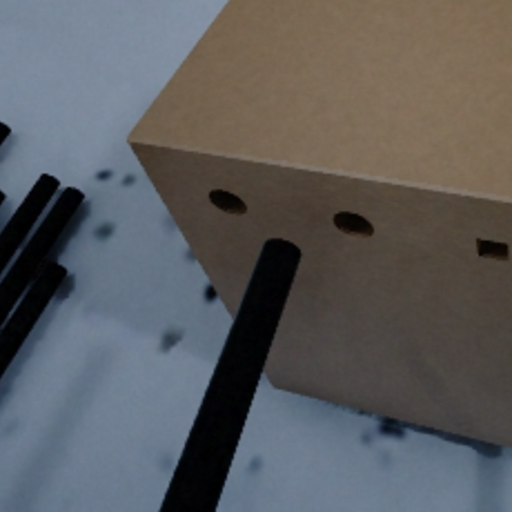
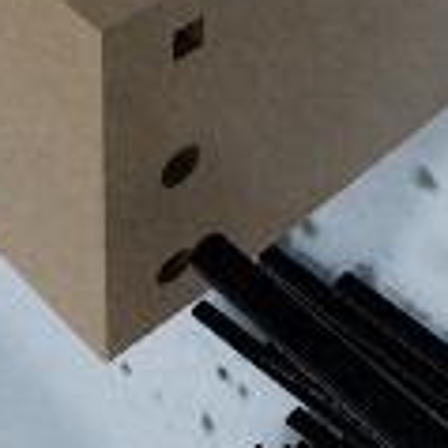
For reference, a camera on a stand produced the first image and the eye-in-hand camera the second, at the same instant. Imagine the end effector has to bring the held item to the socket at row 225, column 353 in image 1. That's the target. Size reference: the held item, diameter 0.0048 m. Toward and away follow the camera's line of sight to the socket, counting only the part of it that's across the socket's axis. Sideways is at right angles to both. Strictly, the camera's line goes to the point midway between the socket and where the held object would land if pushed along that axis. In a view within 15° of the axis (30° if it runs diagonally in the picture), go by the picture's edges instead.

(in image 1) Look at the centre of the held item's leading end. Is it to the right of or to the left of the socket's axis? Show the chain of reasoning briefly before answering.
Leading end at (281, 251), socket at (353, 225)
Gap along the axis ≈ 6.3 mm
Pushed straight in, it lands at (301, 208)
Its miss has a component of 53.8 px to the left
Scale that way ≈ 7.93 px/mm
Offset = 53.8 / 7.93 = 6.8 mm
Answer: Left
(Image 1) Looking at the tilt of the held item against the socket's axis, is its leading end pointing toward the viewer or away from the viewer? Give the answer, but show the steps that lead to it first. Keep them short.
If it were straight, the held item would be seen about 64° from end-on
It's seen about 57° from end-on
Its rear end leans 64 - 57 = 7° toward the viewer, so its leading end points away from the viewer
Answer: Away
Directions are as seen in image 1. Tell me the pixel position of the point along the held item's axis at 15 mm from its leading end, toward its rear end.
(238, 370)
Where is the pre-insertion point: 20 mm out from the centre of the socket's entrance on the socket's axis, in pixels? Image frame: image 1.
(290, 382)
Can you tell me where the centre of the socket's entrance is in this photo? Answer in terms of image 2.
(180, 166)
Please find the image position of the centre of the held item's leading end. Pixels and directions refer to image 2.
(206, 251)
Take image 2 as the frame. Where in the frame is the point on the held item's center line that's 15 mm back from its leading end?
(305, 338)
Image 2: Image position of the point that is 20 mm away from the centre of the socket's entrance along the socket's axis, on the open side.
(324, 287)
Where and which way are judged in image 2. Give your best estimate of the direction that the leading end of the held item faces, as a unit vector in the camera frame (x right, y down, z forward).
[-0.62, -0.40, 0.68]
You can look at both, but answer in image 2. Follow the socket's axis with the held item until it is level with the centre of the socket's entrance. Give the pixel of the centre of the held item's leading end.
(166, 215)
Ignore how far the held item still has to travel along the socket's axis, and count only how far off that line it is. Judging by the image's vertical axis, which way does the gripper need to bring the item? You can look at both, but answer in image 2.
Up
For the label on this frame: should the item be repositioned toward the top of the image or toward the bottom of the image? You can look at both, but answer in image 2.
Top
